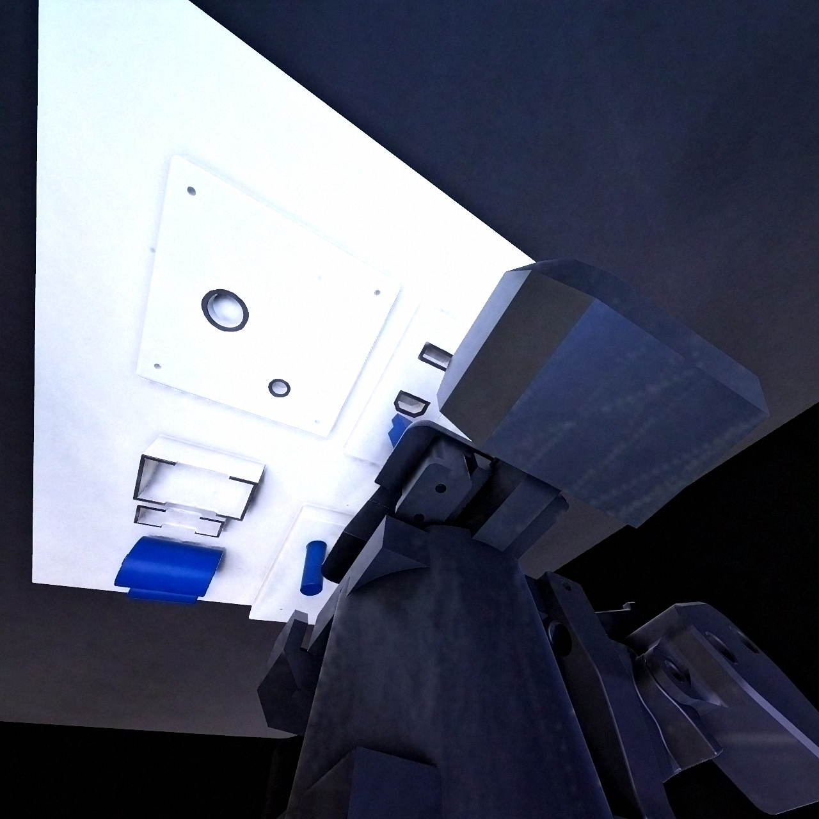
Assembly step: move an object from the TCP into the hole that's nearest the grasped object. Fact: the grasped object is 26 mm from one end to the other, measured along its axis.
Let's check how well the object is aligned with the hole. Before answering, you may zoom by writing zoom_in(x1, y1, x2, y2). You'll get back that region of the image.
zoom_in(340, 350, 440, 450)
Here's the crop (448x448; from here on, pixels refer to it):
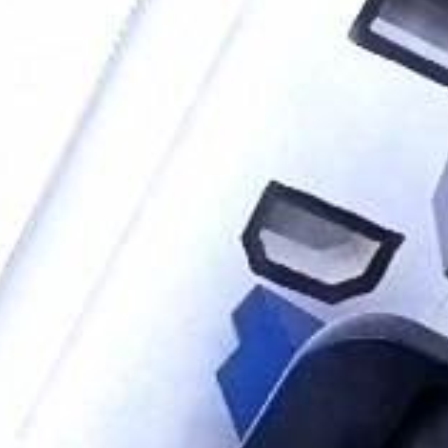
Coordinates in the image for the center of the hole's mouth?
(316, 249)
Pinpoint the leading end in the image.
(283, 329)
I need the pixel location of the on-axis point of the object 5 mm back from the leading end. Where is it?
(292, 350)
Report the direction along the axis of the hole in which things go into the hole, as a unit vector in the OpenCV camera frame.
[-0.16, -0.49, 0.86]
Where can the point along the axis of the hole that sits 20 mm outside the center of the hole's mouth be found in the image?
(339, 318)
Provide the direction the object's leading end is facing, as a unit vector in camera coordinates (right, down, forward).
[-0.27, -0.54, 0.80]
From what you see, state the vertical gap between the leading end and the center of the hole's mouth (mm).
17.9
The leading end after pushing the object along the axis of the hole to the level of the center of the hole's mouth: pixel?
(266, 266)
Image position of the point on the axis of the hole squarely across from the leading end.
(336, 310)
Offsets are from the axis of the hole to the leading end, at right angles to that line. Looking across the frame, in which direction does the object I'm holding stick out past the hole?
To the left.
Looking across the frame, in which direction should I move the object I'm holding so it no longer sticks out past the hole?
To the right.
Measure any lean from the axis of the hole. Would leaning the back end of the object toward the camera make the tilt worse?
No
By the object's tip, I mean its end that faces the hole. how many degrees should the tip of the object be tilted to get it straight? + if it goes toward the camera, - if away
-5°
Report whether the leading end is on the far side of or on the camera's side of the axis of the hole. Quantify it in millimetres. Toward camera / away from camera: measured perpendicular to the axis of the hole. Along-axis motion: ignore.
0.4 mm to the far side
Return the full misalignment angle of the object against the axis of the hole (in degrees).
8
